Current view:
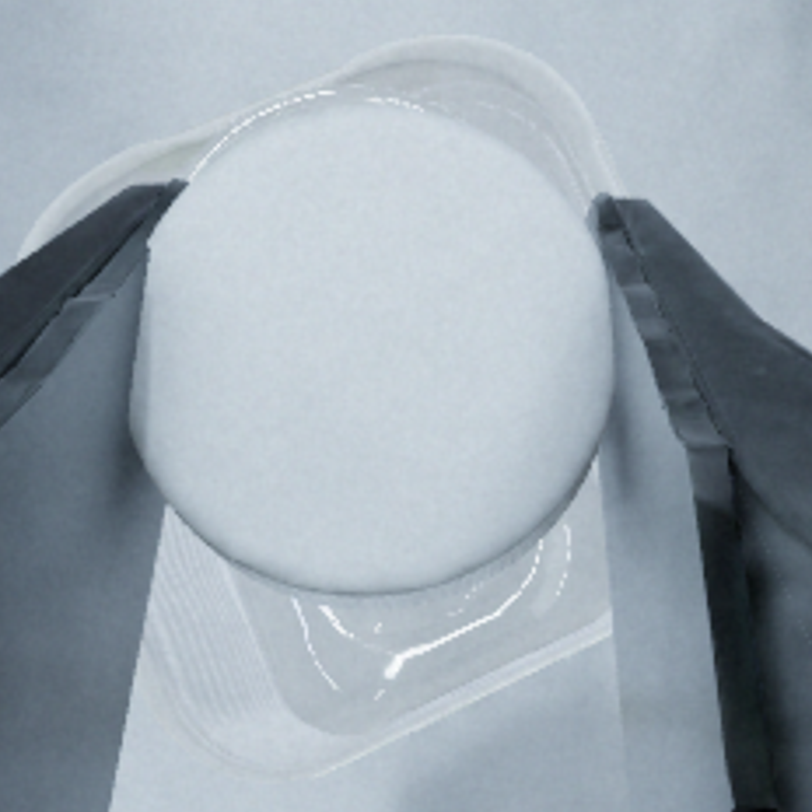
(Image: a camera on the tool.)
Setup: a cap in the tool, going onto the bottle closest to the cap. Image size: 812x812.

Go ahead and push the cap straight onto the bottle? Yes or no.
No. Shift the cap 3.4 mm left and 10.6 mm up in the image. Then push it straight on.
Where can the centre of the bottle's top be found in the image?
(346, 265)
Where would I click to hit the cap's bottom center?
(377, 368)
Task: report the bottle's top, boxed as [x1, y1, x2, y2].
[149, 82, 541, 463]
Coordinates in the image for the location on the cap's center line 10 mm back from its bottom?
(371, 342)
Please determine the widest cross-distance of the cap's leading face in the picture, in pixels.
472 px
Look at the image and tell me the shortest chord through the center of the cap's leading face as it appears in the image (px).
457 px
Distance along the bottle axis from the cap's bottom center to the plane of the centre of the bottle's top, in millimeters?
Can't tell exactly from nearly end-on: roughly 1 to 17 mm. A side view would help.
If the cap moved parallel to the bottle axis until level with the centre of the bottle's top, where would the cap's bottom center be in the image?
(381, 383)
